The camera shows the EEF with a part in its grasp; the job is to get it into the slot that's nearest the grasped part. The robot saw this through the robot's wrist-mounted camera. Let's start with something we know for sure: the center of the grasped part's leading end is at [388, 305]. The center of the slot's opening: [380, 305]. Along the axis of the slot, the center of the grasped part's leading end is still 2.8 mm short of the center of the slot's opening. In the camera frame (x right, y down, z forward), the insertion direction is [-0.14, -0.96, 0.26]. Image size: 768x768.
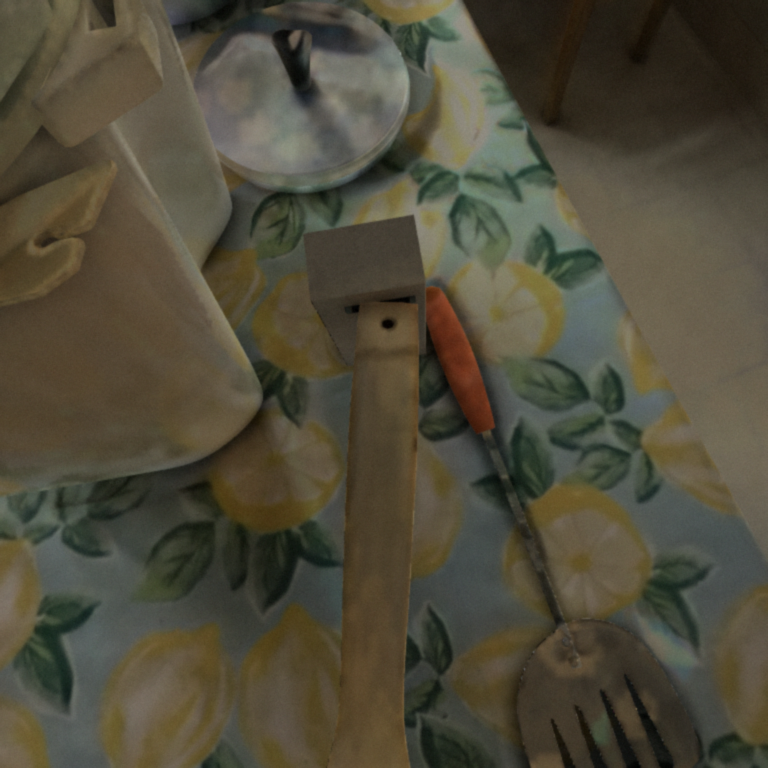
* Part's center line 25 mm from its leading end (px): [386, 350]
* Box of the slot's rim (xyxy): [350, 297, 410, 312]
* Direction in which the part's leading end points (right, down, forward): [0.03, -0.86, 0.51]
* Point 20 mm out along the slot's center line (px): [386, 345]
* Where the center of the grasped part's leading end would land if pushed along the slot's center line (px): [387, 299]
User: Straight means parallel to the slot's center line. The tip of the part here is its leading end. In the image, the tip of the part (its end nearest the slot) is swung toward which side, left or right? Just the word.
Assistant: right
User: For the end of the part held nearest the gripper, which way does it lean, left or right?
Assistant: left
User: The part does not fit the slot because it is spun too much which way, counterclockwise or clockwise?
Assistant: clockwise
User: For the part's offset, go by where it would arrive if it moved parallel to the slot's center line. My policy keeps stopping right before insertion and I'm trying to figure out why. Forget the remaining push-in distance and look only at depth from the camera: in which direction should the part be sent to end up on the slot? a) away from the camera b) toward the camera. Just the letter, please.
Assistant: a
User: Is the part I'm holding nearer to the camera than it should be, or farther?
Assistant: It's nearer than it should be.
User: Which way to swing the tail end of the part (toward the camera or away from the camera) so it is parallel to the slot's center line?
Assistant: Away
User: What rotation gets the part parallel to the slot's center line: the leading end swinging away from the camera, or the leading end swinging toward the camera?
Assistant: Toward
